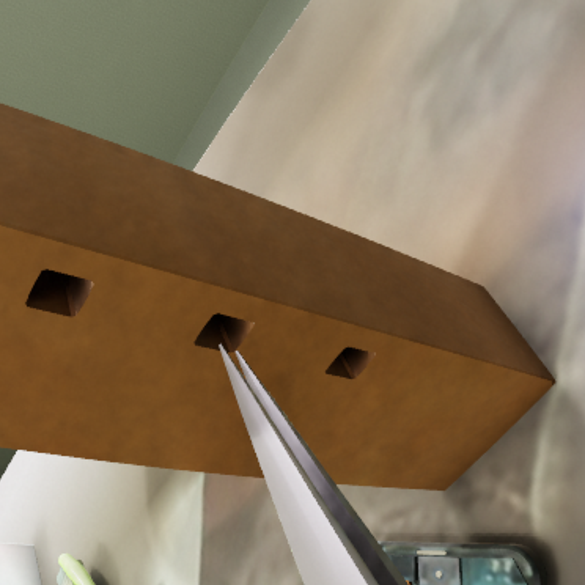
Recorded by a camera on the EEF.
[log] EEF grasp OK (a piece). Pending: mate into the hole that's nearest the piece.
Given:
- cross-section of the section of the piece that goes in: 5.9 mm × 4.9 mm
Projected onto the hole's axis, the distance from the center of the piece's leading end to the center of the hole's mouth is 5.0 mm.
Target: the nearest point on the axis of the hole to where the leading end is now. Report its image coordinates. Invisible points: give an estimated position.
(235, 359)
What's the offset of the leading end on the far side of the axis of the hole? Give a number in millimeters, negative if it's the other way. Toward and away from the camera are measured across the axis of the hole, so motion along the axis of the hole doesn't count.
-2.7
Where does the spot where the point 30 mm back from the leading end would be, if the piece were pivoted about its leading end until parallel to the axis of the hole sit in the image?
(313, 545)
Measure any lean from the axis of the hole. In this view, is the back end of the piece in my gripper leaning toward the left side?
No
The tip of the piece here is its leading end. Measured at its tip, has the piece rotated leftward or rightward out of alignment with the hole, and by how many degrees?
Leftward, 3°
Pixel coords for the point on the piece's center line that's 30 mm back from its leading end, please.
(327, 536)
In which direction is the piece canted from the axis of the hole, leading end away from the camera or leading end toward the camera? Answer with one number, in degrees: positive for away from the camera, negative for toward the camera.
1
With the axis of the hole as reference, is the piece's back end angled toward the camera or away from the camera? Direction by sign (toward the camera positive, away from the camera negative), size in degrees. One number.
1
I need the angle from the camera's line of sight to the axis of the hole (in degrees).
48 deg
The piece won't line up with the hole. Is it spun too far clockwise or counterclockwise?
It's spun 10° too far clockwise.
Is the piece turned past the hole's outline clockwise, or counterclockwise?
clockwise
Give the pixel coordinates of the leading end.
(228, 348)
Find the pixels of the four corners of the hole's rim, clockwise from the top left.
(214, 312), (256, 323), (233, 353), (191, 344)
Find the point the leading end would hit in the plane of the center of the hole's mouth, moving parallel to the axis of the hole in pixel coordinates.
(217, 322)
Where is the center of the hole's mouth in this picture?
(224, 333)
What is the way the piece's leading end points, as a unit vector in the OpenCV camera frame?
[-0.38, -0.63, 0.68]
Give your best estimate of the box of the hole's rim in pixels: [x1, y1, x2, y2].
[191, 312, 256, 353]
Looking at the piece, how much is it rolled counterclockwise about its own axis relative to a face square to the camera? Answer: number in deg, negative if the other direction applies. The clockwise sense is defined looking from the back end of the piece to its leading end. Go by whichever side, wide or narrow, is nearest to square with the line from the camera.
30
